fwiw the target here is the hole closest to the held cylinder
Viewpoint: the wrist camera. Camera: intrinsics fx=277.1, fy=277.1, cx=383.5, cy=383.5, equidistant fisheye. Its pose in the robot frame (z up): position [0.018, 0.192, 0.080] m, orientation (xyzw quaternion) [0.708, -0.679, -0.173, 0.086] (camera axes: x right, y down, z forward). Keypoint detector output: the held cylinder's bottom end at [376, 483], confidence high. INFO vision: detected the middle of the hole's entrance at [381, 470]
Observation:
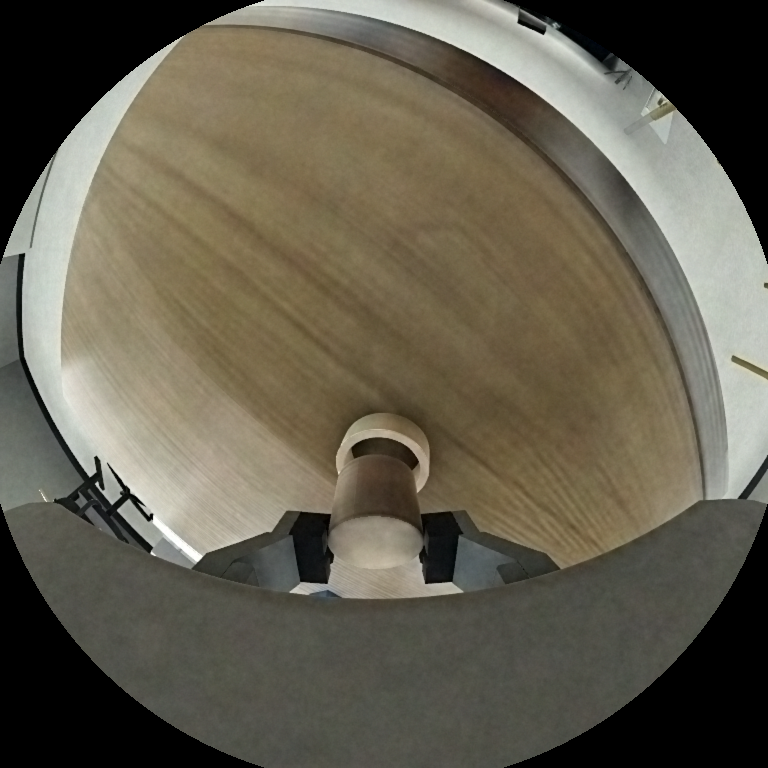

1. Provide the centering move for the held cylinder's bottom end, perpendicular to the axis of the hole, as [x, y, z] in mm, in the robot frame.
[-4.2, -0.2, 0.0]
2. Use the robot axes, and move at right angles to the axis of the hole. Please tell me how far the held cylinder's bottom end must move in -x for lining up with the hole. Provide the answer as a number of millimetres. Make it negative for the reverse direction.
4.2
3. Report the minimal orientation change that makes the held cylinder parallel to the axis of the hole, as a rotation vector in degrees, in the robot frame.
[-8, 1, 0]
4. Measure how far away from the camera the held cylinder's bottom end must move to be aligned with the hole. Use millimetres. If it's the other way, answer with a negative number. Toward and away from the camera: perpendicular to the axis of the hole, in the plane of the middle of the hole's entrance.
4.1
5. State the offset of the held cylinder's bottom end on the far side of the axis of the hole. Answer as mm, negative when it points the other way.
-4.1
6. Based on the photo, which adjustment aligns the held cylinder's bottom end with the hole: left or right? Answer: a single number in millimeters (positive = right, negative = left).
0.9
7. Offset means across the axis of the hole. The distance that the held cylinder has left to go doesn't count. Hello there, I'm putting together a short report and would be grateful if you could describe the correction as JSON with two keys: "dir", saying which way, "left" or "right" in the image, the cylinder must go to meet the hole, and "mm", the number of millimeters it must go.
{"dir": "right", "mm": 0.9}
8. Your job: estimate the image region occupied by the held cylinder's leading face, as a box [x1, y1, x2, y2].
[337, 453, 415, 509]
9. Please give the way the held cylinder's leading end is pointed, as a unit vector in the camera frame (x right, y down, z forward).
[-0.01, -0.37, 0.93]
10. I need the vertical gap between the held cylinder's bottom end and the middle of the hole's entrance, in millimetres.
13.8
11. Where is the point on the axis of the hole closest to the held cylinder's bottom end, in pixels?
[376, 491]
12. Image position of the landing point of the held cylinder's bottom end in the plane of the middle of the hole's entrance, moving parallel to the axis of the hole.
[381, 462]
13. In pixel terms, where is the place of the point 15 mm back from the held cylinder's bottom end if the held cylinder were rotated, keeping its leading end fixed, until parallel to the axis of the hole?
[369, 512]
